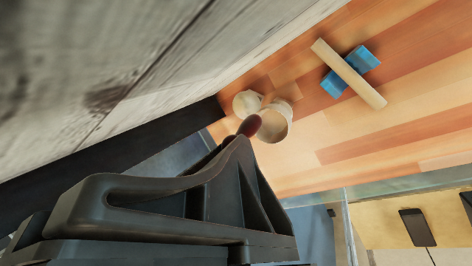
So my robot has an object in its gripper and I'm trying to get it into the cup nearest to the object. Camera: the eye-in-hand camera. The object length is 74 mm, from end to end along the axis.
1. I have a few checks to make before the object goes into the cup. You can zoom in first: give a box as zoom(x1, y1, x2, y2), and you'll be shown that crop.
zoom(210, 50, 310, 150)
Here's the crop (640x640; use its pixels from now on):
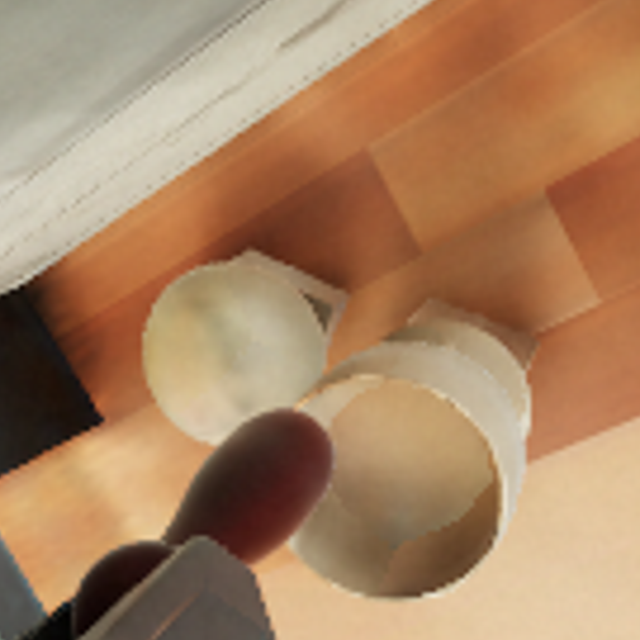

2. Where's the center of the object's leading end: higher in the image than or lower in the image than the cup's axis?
higher

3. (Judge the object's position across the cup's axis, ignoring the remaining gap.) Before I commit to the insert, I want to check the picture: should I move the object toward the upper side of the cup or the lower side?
Move it toward the lower side in the picture.

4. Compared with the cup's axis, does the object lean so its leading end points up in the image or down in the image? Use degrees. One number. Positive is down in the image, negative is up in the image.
+1
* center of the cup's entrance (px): (380, 493)
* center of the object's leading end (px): (288, 454)
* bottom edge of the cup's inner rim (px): (372, 597)
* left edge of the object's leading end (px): (240, 447)
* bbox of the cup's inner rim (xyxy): [270, 380, 500, 598]
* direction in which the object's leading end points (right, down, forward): [0.37, -0.37, 0.85]
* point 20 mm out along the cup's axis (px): (353, 534)
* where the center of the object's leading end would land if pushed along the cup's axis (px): (328, 411)
